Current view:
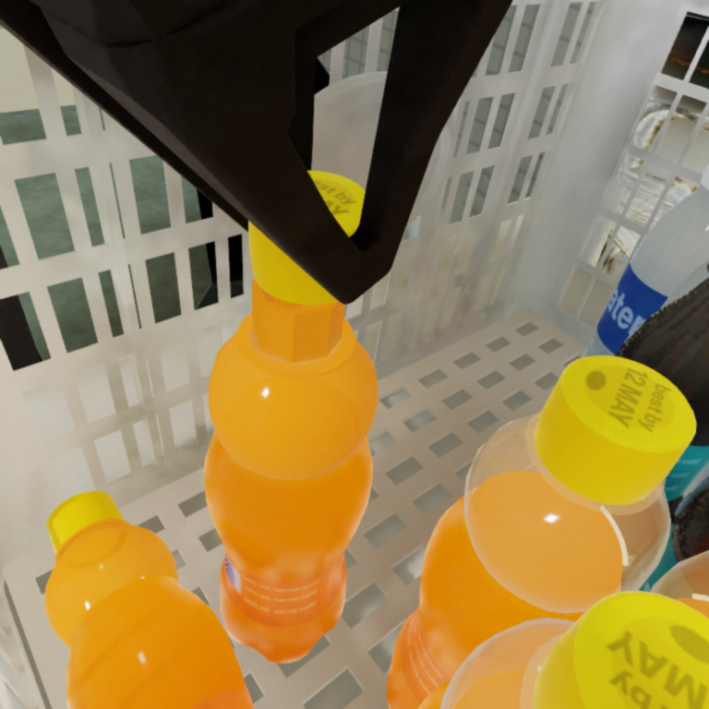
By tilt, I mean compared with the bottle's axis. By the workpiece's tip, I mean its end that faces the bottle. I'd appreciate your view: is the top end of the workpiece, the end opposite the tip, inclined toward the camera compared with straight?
Yes
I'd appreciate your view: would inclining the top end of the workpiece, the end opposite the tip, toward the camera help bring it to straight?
No
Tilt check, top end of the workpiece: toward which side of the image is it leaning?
Left
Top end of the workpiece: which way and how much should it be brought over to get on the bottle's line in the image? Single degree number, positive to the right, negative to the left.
3°
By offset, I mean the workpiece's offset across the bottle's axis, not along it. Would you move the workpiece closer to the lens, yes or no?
Yes
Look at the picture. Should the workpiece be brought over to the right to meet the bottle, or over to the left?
left
